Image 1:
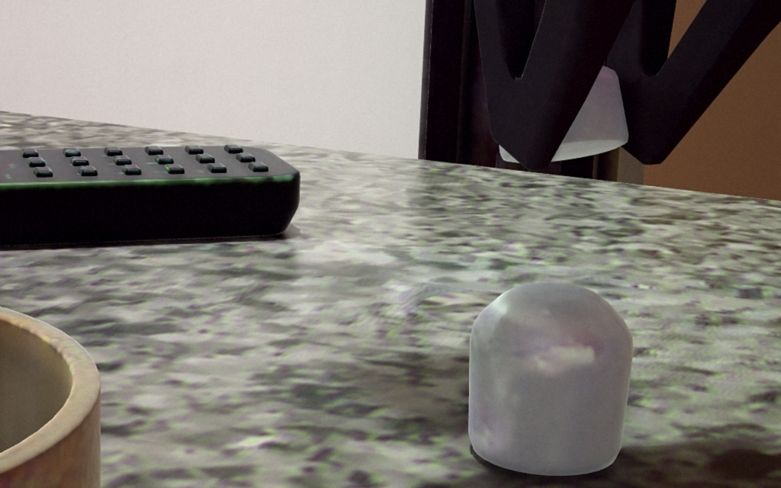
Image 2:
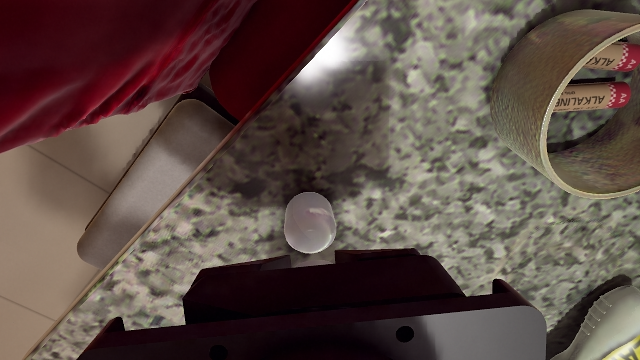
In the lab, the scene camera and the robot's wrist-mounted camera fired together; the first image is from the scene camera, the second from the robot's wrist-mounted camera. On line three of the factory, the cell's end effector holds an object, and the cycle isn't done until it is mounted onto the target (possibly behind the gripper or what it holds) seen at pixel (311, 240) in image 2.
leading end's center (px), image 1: (565,152)
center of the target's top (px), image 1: (555,291)
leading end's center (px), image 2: (314,270)
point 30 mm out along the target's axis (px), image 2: (314,277)
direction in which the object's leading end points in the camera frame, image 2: [-0.09, -0.75, 0.65]
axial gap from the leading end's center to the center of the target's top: 25.5 mm
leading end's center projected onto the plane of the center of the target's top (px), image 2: (311,239)
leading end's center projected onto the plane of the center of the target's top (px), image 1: (555,291)

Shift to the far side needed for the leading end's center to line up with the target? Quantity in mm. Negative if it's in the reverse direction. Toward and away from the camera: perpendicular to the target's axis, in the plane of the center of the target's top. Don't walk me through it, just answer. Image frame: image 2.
0.2

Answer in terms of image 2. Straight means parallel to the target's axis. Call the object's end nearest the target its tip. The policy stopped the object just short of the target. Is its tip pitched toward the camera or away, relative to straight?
Its tip is pitched toward the camera.

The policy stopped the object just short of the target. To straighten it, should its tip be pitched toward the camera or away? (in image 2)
Its tip should be pitched away from the camera.

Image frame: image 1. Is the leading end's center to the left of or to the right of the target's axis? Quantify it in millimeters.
0.0 mm

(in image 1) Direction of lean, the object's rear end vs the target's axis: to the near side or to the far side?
far side

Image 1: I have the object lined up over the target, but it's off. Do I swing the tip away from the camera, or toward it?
Away from the camera.
